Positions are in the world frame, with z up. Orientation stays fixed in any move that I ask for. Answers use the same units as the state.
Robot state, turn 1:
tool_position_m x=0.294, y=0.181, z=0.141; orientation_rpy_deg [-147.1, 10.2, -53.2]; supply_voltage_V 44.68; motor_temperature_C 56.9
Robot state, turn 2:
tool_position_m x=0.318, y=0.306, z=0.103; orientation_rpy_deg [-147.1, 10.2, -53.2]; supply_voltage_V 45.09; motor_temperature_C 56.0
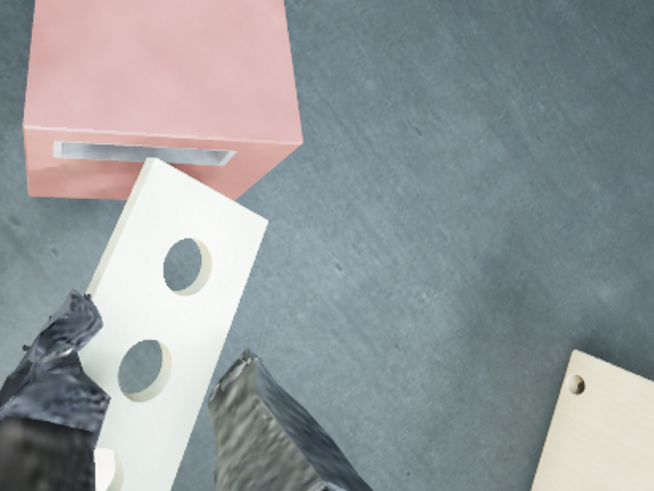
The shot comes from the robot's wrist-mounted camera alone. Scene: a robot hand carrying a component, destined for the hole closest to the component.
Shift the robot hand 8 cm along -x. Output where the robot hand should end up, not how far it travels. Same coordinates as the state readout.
x=0.238, y=0.306, z=0.103
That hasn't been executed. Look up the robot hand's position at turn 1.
x=0.294, y=0.181, z=0.141
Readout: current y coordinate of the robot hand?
0.306
